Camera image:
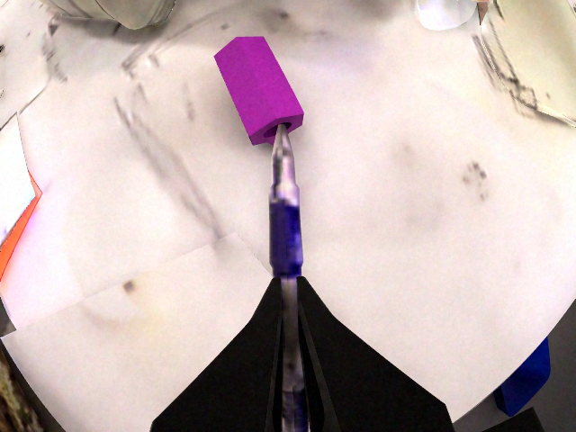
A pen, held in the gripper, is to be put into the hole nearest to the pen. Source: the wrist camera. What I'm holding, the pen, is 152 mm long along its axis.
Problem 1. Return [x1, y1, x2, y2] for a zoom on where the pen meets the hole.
[190, 80, 350, 240]
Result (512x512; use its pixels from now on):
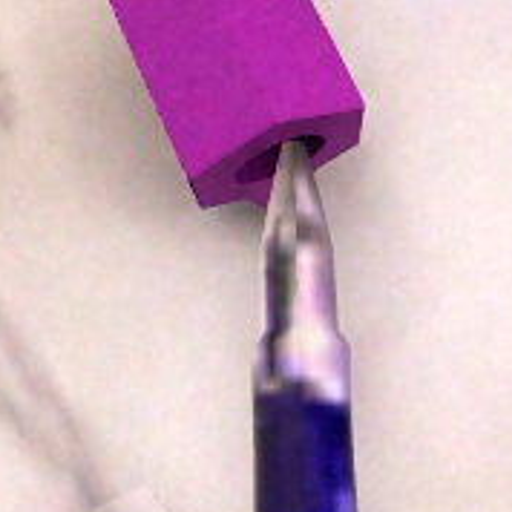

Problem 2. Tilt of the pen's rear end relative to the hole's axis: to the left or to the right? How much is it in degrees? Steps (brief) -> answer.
Leading end at (293, 144)
30 mm back along its center line: (302, 378)
If it were straight, that would be at (392, 358)
The difference has a component of 89.8 px to the left
At about 8.22 px/mm, that's 89.8 / 8.22 = 10.9 mm
Its rear end leans asin(10.9 / 30) = 21° that way, so its leading end points to the right
Final answer: Left, 21°

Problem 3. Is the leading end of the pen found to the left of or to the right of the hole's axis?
Right

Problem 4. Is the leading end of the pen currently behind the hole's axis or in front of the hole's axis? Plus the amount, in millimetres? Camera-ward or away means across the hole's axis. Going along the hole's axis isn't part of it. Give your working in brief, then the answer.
Leading end at (293, 144), hole at (279, 160)
Gap along the axis ≈ 0.8 mm
Pushed straight in, it lands at (290, 138)
Its miss has a component of 14.7 px toward the viewer
Scale that way ≈ 2.39 px/mm
Offset = 14.7 / 2.39 = 6.2 mm
Final answer: In front, 6.2 mm
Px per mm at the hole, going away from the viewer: 2.3
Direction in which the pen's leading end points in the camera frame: [-0.04, -1.00, 0.03]
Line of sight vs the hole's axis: 72°
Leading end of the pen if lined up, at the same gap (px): (282, 165)
